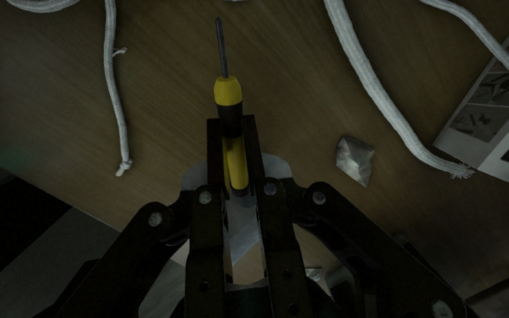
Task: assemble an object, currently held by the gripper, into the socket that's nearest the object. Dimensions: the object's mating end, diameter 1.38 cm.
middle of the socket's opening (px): [247, 198]
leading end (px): [240, 192]
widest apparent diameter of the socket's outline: 21 px
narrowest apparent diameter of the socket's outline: 18 px
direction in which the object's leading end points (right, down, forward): [0.05, 0.78, 0.63]
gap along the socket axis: 7 mm
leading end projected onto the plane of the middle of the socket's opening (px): [242, 197]
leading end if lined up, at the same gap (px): [246, 193]

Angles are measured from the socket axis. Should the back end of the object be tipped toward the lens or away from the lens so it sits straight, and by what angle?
Toward the lens, 11.4°

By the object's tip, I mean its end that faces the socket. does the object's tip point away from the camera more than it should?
no

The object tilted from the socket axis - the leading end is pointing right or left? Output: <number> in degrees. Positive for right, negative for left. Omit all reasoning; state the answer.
-6.2

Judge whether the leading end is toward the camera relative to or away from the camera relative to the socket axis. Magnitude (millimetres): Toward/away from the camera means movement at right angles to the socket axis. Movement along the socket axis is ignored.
2 mm away

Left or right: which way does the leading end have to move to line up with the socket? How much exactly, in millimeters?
4 mm right

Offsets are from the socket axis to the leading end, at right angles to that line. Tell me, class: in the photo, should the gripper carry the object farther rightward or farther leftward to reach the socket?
It should carry it farther rightward.
